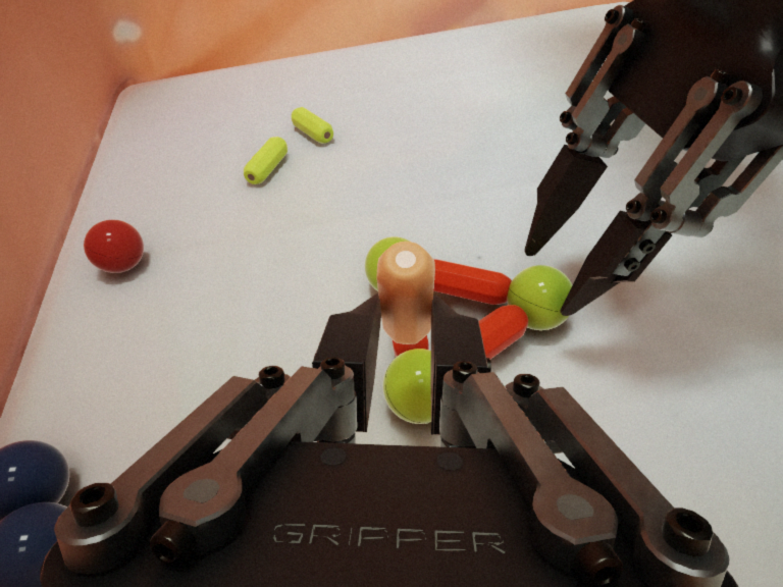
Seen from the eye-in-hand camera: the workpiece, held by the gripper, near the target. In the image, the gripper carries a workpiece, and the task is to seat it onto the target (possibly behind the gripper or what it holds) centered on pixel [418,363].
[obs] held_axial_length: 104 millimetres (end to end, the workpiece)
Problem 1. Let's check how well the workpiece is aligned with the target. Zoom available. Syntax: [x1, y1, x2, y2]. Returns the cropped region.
[320, 240, 490, 410]
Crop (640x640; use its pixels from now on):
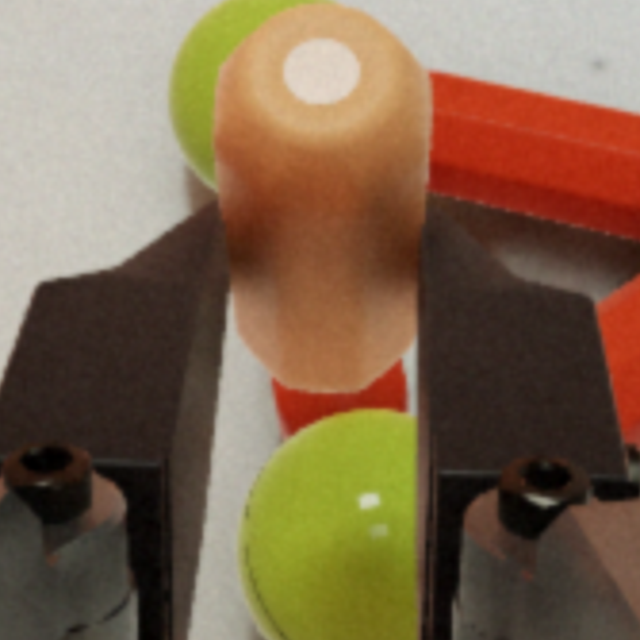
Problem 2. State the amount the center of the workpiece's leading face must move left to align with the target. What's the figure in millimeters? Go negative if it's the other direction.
-4
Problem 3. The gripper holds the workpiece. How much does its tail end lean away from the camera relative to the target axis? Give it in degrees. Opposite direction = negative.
-16.6
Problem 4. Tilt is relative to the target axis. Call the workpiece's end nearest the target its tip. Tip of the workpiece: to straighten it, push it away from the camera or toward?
Toward
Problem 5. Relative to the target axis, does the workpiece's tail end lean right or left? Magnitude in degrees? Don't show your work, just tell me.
right, 1.7°
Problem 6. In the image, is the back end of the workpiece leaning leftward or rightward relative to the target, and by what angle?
Rightward, 1.7°
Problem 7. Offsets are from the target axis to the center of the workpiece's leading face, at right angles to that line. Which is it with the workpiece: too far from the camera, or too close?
Too close to the camera, 2 mm.
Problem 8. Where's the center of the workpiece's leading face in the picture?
(330, 427)
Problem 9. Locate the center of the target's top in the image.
(367, 466)
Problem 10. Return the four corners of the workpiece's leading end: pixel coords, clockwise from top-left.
(202, 420), (337, 309), (459, 433), (323, 552)
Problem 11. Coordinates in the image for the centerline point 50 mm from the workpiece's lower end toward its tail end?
(324, 227)
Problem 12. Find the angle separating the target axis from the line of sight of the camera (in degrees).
36.3°
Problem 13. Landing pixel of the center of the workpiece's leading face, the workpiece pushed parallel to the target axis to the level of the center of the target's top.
(335, 483)
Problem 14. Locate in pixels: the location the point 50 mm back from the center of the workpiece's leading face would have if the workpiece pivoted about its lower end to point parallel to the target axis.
(298, 104)
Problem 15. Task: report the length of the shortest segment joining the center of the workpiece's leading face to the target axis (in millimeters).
4 mm
